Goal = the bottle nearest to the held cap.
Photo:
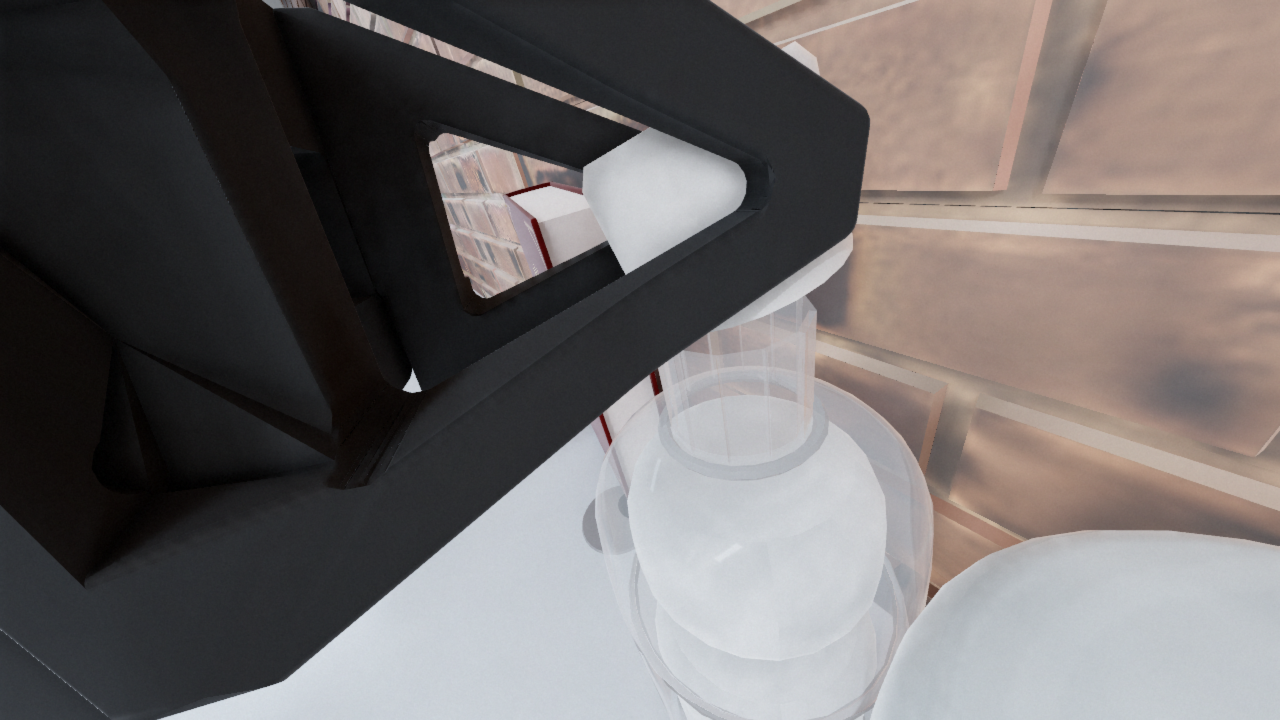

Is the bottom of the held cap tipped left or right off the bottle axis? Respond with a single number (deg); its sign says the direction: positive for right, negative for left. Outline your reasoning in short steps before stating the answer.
Bottom at (740,275)
20 mm back along its center line: (699,170)
If it were straight, that would be at (731,158)
The difference has a component of 33.6 px left
At about 6.4 px/mm, that's 33.6 / 6.4 = 5.2 mm
Its tail end leans asin(5.2 / 20) = 15° that way, so its bottom points right
=> 15
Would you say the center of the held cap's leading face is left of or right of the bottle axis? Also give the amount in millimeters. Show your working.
Bottom at (740,275), bottle at (727,314)
Gap along the axis ≈ 8.1 mm
Pushed straight on, it lands at (743,314)
Its miss has a component of 15.4 px right
Scale that way ≈ 5.16 px/mm
Offset = 15.4 / 5.16 = 3.0 mm
=> Right, 3.0 mm
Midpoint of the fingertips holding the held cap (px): (770,191)
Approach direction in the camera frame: [0.21, 0.83, 0.52]
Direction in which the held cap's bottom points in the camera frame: [0.46, 0.77, 0.45]
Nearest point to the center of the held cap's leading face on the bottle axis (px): (724,276)
